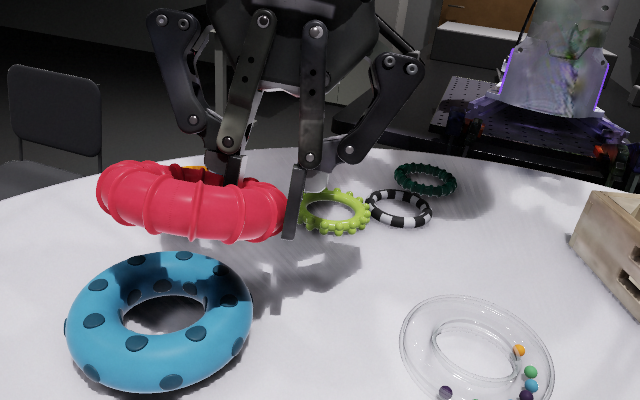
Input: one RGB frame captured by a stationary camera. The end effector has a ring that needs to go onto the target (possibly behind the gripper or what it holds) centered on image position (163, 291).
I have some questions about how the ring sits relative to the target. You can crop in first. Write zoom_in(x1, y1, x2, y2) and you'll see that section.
zoom_in(20, 10, 410, 400)
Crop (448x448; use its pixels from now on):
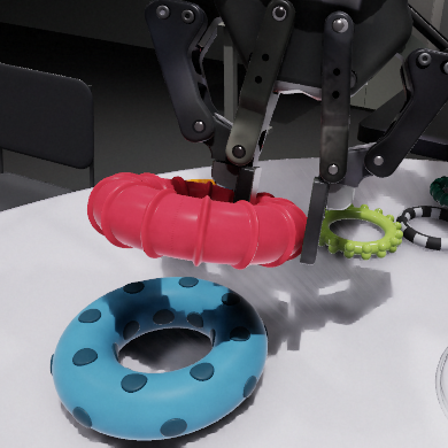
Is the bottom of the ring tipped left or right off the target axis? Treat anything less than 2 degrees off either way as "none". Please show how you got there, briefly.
Bottom at (199, 247)
20 mm back along its center line: (206, 205)
If it were straight, that would be at (198, 209)
The difference has a component of 8.8 px right
At about 2.29 px/mm, that's 8.8 / 2.29 = 3.8 mm
Its top leans asin(3.8 / 20) = 11° that way, so its bottom points left
=> Left
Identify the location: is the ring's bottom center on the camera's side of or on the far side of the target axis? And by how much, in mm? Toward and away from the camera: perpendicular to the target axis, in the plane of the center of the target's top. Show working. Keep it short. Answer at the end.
Bottom at (199, 247), target at (164, 323)
Gap along the axis ≈ 35.3 mm
Pushed straight on, it lands at (201, 307)
Its miss has a component of 12.5 px away from the camera
Scale that way ≈ 1.32 px/mm
Offset = 12.5 / 1.32 = 9.5 mm
=> 9.5 mm to the far side
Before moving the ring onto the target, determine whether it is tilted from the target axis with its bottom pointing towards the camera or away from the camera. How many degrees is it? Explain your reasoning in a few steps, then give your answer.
If it were straight, the ring would be seen about 58° from end-on
It's seen about 78° from end-on
Its top leans 78 - 58 = 20° away from the camera, so its bottom points towards the camera
=> 20 degrees towards
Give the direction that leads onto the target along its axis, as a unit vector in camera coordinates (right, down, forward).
[-0.11, 0.87, 0.48]
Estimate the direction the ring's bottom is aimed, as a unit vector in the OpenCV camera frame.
[-0.19, 0.98, 0.11]
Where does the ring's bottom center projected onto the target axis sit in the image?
(159, 261)
